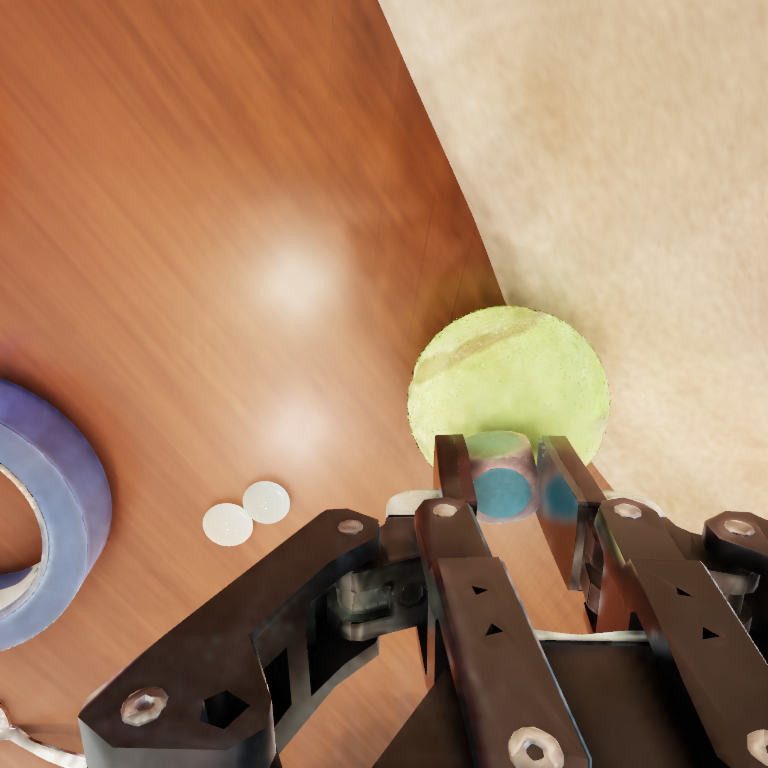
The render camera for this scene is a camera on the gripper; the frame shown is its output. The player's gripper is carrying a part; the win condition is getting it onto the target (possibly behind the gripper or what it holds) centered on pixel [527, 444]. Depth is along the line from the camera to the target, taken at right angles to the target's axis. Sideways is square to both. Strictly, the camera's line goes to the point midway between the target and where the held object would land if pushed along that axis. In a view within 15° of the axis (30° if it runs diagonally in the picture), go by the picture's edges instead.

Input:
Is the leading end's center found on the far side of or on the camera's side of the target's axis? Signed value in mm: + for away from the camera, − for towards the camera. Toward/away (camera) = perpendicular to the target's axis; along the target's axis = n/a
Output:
+0.1
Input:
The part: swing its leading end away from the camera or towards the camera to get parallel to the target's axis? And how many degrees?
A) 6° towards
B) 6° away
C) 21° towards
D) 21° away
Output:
A
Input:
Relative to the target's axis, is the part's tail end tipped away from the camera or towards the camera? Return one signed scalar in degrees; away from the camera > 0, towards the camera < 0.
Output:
-6
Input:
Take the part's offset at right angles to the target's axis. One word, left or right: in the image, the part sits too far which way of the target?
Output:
left
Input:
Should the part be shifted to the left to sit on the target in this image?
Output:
No
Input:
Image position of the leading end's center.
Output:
[491, 460]
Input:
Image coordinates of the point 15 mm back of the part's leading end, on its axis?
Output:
[499, 481]
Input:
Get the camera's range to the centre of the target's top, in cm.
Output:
18.5 cm
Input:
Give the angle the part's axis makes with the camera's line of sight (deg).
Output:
23°
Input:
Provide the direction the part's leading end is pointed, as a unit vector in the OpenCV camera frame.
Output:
[0.02, -0.25, 0.97]
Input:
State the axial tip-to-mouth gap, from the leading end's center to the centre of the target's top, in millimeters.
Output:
1.2 mm
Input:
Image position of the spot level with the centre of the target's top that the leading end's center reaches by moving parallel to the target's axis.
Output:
[491, 458]
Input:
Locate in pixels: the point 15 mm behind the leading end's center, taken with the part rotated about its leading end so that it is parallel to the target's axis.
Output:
[501, 487]
